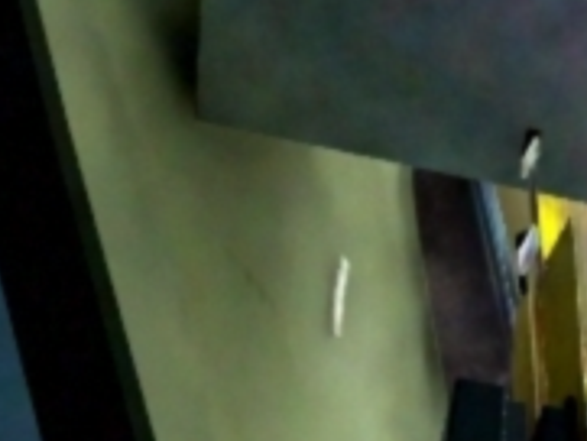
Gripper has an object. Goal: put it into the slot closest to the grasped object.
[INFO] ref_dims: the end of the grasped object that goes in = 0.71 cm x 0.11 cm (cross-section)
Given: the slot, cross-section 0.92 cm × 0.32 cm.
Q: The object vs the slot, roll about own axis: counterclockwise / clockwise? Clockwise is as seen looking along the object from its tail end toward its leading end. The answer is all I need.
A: Clockwise

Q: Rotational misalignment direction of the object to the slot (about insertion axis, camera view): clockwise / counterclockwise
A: clockwise

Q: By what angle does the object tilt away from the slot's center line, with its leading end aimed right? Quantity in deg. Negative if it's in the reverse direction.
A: -5

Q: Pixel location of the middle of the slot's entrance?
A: (530, 148)

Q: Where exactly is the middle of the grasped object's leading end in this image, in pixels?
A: (529, 150)

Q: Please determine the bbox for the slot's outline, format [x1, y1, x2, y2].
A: [519, 129, 542, 168]

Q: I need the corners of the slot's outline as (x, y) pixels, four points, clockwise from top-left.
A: (527, 129), (542, 132), (533, 168), (519, 165)

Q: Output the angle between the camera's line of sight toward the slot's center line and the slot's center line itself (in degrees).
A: 30

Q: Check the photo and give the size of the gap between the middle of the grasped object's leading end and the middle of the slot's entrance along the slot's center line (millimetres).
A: 1

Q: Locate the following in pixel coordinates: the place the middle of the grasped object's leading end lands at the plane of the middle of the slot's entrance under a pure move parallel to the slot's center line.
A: (530, 147)

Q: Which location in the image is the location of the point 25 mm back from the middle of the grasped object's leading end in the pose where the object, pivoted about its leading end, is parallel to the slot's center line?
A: (520, 214)
